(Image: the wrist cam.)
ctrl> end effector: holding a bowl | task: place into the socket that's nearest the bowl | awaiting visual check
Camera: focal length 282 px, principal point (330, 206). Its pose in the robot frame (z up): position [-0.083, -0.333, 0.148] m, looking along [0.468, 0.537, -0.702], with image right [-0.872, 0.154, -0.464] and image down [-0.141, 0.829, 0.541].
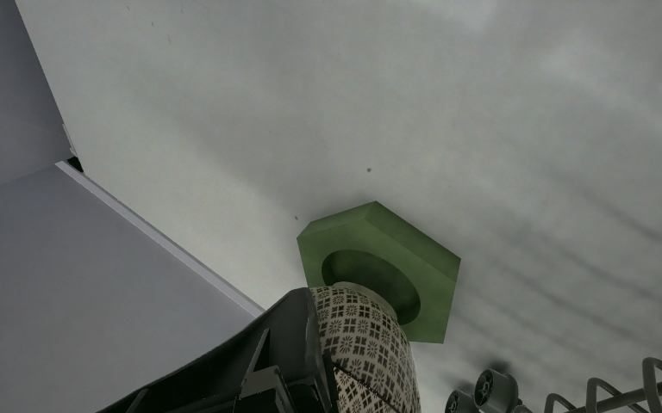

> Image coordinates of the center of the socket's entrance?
(367, 289)

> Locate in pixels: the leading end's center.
(362, 304)

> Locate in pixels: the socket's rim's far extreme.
(355, 314)

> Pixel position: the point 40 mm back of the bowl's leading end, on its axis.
(338, 355)

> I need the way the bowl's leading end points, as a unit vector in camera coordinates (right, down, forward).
[0.47, -0.62, 0.63]

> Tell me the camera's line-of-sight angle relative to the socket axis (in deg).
55 degrees

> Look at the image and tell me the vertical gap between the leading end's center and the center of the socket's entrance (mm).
6.2 mm

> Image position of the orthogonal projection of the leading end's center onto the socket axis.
(364, 296)

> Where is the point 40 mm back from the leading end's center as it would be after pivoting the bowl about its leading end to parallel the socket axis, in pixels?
(339, 352)

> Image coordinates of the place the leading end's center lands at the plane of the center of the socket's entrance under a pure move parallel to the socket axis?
(366, 298)

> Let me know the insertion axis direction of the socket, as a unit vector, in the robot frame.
[0.00, 0.00, -1.00]

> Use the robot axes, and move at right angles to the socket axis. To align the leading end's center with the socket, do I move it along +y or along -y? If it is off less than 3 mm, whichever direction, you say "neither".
-y

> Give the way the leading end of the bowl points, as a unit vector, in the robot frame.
[-0.03, -0.11, -0.99]

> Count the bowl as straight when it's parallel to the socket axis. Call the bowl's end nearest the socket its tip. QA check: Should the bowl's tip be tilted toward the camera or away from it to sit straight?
The tip should be tilted 6° away from the camera.

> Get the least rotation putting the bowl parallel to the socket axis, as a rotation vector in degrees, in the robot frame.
[6, -2, 0]

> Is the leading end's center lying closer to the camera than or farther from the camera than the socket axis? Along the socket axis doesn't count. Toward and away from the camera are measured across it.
Farther

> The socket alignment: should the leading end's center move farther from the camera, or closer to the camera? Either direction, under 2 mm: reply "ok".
Closer
